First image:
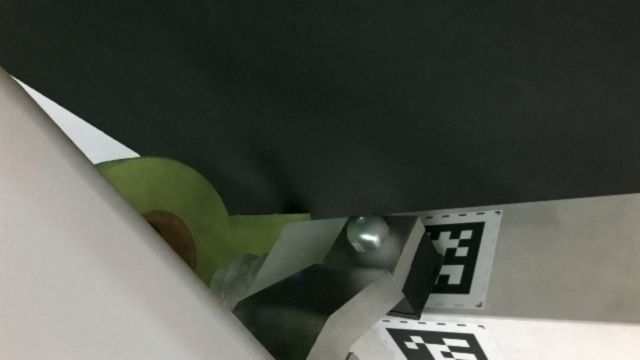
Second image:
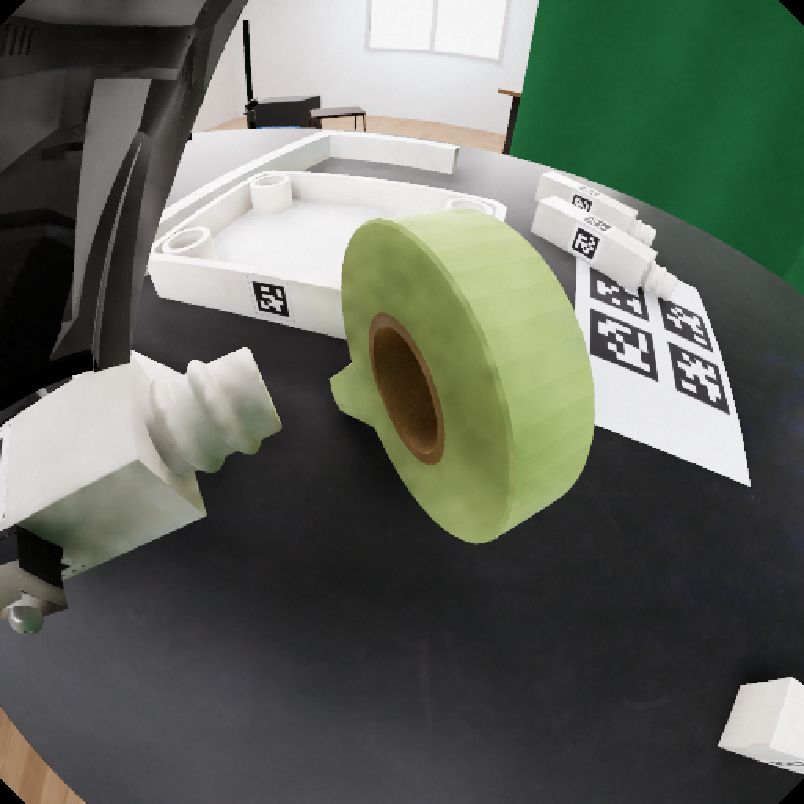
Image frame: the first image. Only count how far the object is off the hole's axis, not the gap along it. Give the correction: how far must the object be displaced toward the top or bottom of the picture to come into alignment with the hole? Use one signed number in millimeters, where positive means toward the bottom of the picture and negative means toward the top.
-7.2 mm
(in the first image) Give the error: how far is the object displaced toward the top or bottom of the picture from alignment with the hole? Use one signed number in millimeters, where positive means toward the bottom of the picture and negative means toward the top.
+7.2 mm
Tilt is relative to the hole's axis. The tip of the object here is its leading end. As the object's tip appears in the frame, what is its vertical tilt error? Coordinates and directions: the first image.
Tip tilted down
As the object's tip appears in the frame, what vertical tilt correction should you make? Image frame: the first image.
Tip tilted up
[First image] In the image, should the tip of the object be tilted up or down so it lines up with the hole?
up
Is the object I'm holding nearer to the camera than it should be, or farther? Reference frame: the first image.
It's farther than it should be.
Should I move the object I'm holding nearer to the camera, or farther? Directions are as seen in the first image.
I should move it nearer.
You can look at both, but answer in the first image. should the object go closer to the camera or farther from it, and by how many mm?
closer to the camera, 11.8 mm
